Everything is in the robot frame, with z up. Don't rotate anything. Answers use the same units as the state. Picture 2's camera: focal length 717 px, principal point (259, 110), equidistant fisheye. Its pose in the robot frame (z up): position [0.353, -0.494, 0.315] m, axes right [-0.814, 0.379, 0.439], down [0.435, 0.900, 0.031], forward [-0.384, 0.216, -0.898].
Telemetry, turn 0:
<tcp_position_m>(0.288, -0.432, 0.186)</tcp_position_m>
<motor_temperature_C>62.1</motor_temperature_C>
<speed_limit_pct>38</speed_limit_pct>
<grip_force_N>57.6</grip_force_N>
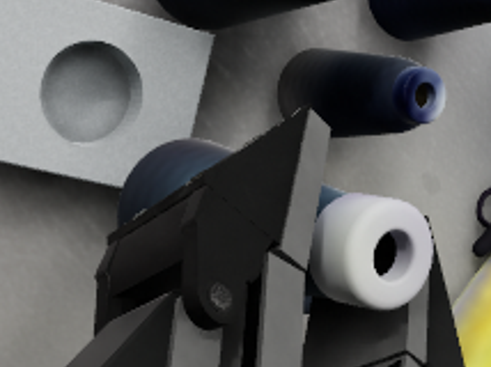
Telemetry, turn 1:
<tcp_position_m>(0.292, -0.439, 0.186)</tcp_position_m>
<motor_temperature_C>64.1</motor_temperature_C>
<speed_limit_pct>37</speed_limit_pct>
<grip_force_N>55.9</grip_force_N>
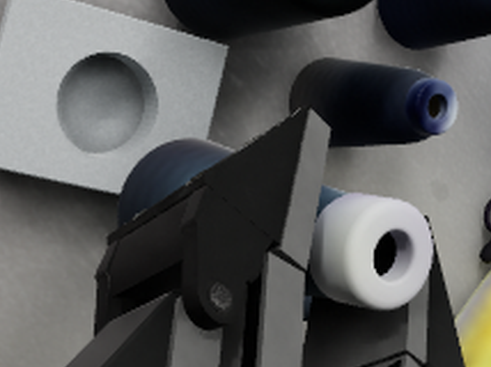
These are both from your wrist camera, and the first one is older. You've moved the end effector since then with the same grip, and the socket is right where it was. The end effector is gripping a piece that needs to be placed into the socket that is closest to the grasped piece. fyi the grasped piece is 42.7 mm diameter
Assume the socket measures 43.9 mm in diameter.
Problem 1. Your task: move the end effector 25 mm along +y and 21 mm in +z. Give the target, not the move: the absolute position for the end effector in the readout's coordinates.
(0.292, -0.414, 0.207)
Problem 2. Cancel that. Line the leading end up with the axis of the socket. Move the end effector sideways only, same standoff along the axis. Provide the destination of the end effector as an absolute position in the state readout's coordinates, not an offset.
(0.277, -0.463, 0.186)
